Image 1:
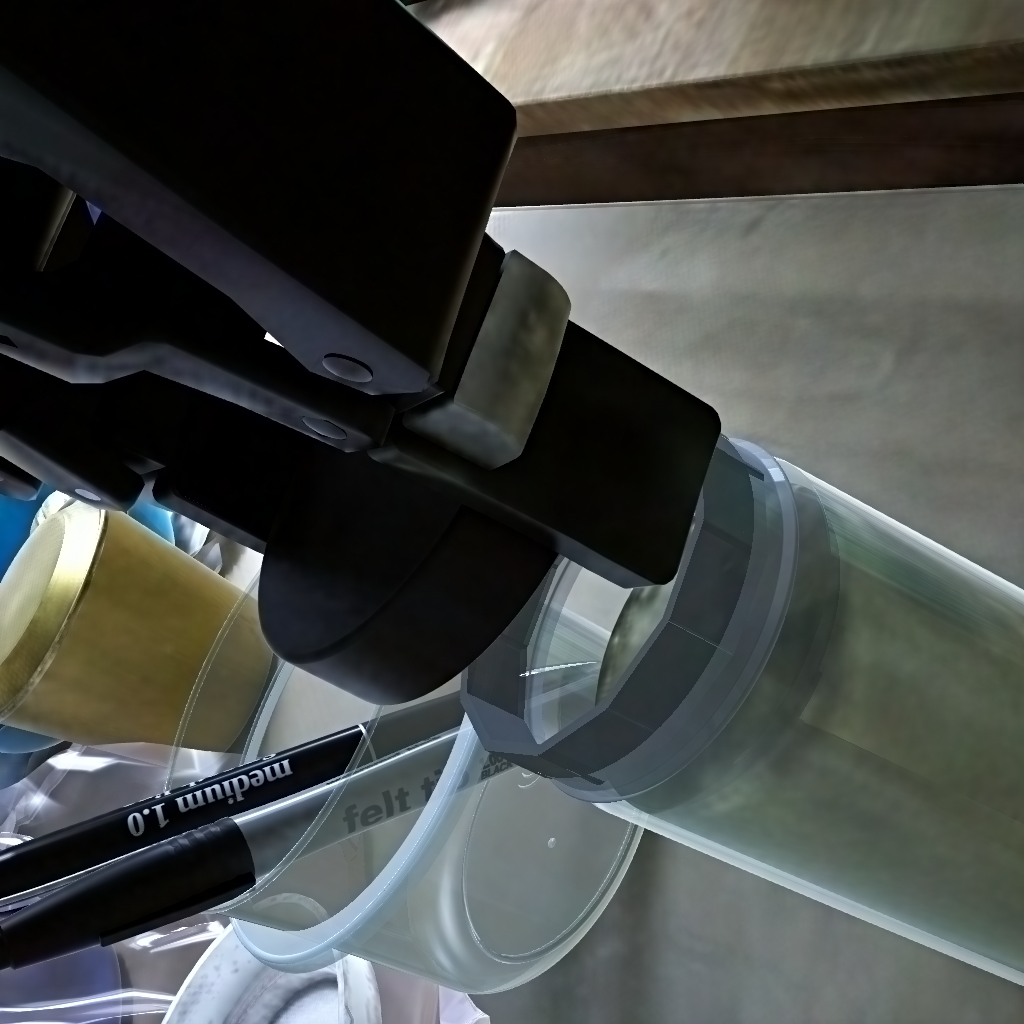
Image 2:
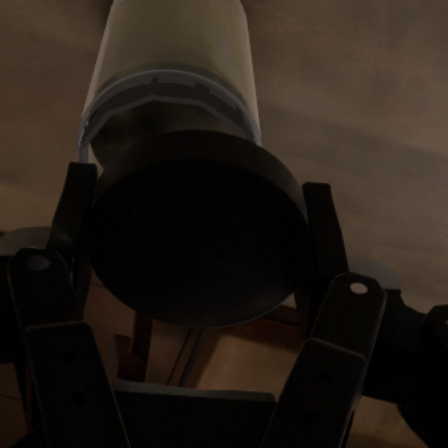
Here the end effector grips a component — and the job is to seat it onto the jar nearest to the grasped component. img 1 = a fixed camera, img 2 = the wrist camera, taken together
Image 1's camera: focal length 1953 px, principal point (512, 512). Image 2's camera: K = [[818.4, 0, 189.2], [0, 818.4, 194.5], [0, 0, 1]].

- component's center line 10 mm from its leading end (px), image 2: (197, 244)
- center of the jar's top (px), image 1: (575, 574)
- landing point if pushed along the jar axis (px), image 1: (544, 552)

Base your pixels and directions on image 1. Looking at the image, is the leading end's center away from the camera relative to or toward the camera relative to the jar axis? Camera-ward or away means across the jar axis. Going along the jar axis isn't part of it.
away

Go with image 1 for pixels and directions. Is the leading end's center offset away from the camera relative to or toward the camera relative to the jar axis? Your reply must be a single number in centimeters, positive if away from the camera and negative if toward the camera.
0.9
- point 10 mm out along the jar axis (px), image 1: (508, 539)

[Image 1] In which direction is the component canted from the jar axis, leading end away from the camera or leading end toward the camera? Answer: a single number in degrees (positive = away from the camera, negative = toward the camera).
-1

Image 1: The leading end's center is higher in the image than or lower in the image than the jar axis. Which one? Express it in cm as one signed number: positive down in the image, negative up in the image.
-0.1

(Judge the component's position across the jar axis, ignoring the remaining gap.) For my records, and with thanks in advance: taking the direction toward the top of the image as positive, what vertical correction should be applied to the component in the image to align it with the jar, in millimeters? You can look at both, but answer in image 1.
-1 mm
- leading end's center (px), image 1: (470, 513)
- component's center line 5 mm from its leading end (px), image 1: (437, 493)
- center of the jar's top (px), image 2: (167, 177)
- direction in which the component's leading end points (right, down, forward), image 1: [0.78, 0.46, 0.43]
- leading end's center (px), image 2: (198, 217)

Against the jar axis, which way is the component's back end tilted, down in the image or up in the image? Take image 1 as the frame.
up

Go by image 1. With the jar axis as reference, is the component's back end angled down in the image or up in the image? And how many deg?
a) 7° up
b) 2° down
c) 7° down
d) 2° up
d
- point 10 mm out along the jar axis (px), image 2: (164, 199)
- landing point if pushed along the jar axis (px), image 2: (199, 191)
